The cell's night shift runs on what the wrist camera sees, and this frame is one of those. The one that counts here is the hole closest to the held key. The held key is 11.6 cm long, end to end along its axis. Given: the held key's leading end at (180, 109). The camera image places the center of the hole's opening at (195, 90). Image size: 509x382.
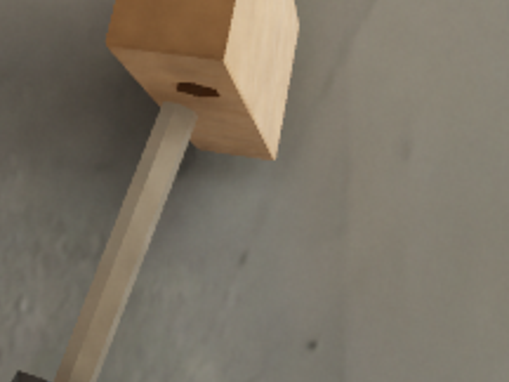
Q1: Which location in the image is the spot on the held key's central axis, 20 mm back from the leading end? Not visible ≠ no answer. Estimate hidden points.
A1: (141, 210)
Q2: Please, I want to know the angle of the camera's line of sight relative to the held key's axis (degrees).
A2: 76
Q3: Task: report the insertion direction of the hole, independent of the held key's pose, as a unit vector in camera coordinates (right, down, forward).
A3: [0.18, -0.96, 0.20]
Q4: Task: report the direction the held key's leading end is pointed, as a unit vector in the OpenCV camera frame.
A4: [0.34, -0.91, 0.23]
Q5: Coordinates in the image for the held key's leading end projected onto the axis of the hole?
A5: (193, 100)
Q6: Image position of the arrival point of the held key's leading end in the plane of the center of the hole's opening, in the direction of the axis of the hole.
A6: (182, 99)
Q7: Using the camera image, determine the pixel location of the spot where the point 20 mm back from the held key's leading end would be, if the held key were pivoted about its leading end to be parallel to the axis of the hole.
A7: (159, 215)
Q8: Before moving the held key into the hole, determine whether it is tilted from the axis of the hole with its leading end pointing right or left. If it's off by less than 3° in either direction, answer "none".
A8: Right
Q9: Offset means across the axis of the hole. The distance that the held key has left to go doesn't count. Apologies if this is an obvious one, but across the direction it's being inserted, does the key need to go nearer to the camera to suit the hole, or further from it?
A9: nearer
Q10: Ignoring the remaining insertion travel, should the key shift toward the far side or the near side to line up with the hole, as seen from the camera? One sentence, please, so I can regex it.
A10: It should shift toward the near side.
